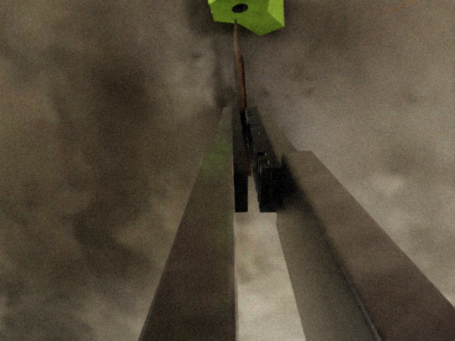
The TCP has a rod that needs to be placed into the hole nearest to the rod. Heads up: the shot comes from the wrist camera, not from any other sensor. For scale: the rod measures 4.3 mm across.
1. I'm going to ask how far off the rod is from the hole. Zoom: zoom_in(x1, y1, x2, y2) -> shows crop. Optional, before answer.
zoom_in(200, 0, 330, 130)
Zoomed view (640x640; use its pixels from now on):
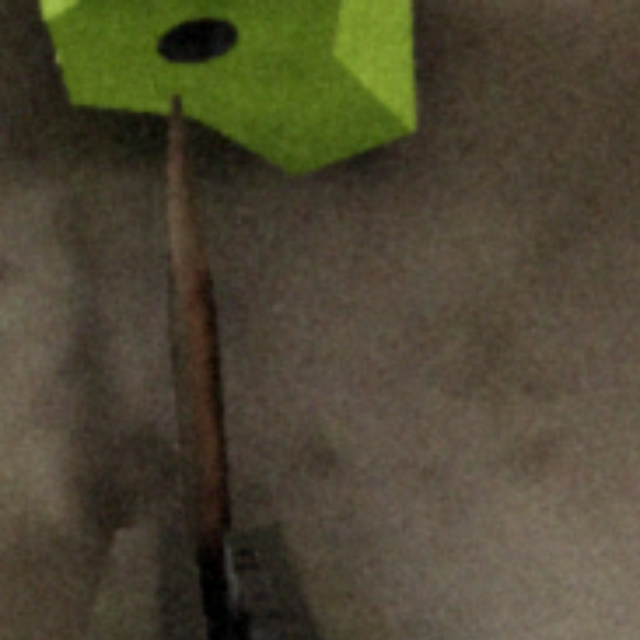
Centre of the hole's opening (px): (197, 41)
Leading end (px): (175, 97)
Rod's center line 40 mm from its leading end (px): (212, 593)
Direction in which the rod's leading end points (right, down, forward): [-0.09, -0.98, -0.20]
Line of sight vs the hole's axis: 64°
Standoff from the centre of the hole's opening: 3 mm
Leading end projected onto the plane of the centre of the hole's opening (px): (172, 58)
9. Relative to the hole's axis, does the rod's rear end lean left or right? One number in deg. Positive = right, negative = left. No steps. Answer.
-1
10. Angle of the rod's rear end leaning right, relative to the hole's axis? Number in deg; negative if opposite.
-1
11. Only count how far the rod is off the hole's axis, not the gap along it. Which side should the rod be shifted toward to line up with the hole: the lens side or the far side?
the lens side
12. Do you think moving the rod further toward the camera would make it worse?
No
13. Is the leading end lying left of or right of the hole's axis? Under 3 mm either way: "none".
none
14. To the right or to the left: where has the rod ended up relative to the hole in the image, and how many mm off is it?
To the left, 2 mm
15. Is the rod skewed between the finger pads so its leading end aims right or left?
Left
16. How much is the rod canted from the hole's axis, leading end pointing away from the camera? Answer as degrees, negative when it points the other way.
1
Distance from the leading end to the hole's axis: 3 mm
